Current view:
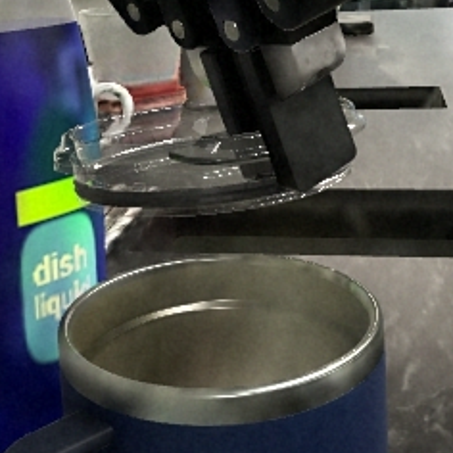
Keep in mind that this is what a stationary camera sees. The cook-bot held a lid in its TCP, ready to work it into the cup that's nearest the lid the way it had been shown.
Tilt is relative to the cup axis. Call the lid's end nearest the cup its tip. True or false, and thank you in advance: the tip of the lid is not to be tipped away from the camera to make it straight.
False
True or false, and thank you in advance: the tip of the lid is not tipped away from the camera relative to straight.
True
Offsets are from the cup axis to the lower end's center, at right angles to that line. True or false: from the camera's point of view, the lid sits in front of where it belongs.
False
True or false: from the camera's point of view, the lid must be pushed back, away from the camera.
False
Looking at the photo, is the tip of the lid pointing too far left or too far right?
It's pointing too far right.
